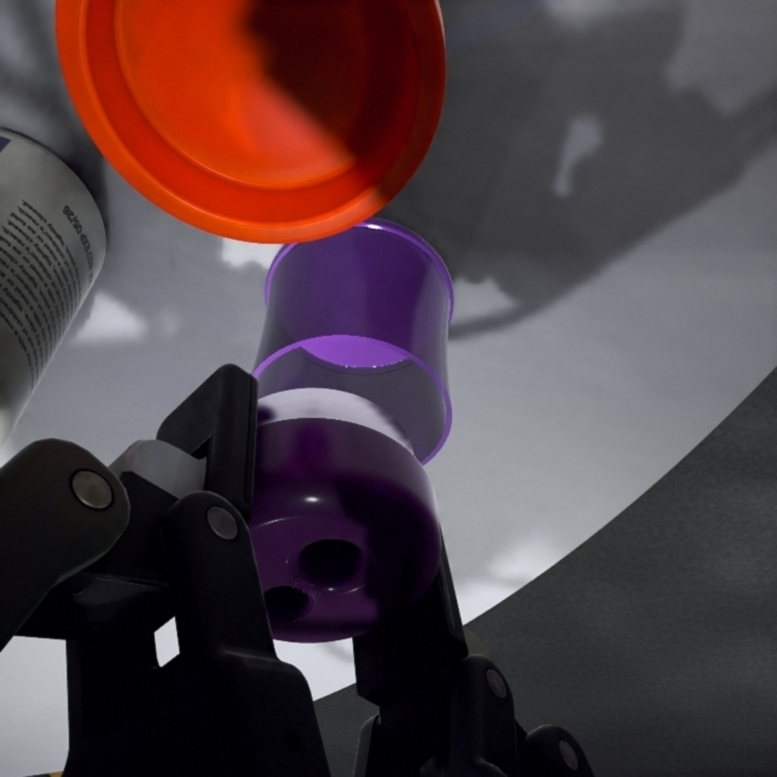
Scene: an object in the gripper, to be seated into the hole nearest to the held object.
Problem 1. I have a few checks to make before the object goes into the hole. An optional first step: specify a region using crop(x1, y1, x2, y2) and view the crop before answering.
crop(100, 270, 520, 690)
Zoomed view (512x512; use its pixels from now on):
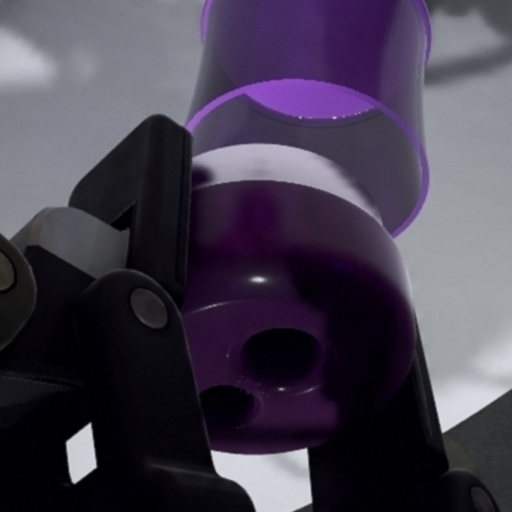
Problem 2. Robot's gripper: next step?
Tilt the object's rear end 5 degrees left and 5 degrees farther from the camera, pivoting on its leading end. Move the object 5.6 mm right and 2.4 mm closer to the camera. Then slide it straight in.
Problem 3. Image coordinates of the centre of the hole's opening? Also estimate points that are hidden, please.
[301, 179]
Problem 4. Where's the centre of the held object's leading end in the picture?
[260, 240]
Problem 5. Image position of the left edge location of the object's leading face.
[135, 233]
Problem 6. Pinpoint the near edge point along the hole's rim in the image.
[314, 86]
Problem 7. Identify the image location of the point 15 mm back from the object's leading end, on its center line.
[259, 310]
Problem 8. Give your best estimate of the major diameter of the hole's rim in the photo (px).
240
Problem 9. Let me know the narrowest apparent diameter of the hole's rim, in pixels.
170
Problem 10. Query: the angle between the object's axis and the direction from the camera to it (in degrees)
44
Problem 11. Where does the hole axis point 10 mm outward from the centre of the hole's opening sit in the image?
[297, 222]
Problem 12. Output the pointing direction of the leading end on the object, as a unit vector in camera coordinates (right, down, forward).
[-0.06, -0.61, 0.79]
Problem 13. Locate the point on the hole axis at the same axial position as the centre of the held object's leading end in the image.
[296, 234]
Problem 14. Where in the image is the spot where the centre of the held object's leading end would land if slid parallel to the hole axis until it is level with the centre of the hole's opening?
[268, 185]
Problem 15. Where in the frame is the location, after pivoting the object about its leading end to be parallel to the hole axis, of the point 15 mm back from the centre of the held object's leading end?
[250, 315]
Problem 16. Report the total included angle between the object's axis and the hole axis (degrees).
7
